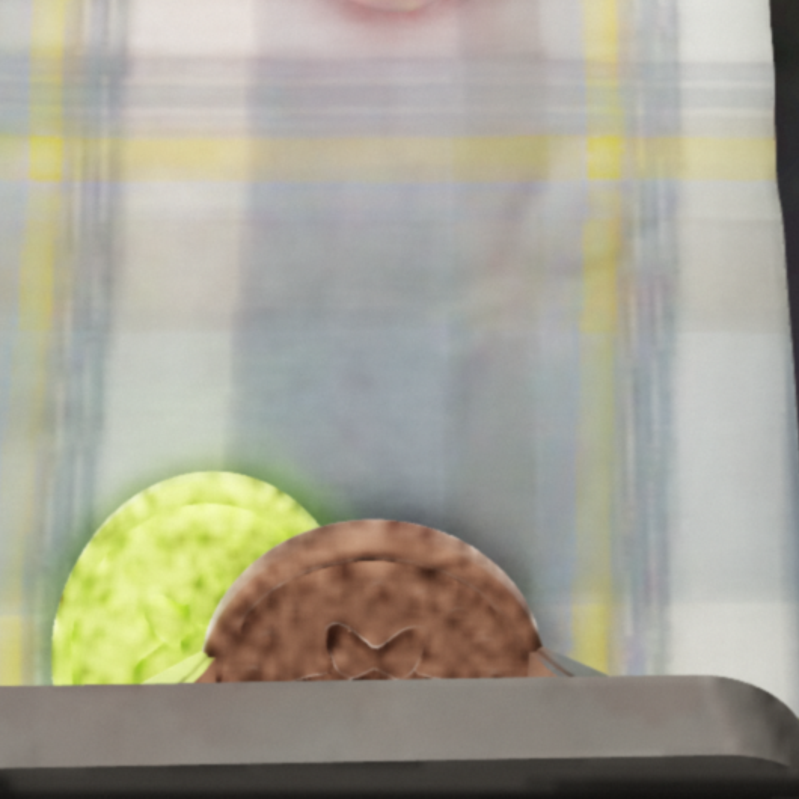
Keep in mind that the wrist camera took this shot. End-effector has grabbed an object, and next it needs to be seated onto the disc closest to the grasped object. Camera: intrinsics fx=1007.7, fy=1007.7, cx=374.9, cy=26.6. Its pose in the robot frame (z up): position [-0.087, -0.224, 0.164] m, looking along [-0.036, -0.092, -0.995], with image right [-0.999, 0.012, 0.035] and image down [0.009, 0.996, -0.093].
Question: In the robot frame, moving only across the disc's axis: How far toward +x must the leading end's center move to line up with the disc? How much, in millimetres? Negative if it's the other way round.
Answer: 25.3

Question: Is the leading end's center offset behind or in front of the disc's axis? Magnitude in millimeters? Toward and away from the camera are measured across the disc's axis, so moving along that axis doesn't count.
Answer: in front, 3.9 mm

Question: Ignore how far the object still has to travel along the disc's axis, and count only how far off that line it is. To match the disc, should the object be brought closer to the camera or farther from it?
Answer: Farther

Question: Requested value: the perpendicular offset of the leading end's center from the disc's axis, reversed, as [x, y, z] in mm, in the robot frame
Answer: [25.3, 1.0, 0.0]

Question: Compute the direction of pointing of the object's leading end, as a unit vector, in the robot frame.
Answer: [0.01, -0.20, -0.98]

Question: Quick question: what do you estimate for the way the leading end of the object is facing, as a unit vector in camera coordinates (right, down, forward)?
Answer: [-0.04, -0.11, 0.99]

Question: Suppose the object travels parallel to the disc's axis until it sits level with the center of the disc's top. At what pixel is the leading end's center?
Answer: (370, 637)

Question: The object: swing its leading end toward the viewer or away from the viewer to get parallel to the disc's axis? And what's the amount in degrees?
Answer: away, 11.7°

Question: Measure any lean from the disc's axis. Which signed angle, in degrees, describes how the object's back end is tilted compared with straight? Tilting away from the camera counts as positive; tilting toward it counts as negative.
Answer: +11.7°

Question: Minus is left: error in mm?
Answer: 25.0 mm

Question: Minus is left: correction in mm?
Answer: -25.0 mm

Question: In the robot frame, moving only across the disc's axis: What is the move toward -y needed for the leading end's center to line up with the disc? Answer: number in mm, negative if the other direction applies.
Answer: -1.0

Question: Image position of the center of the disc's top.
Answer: (198, 649)

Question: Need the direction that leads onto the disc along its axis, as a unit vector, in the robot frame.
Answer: [0.00, 0.00, -1.00]
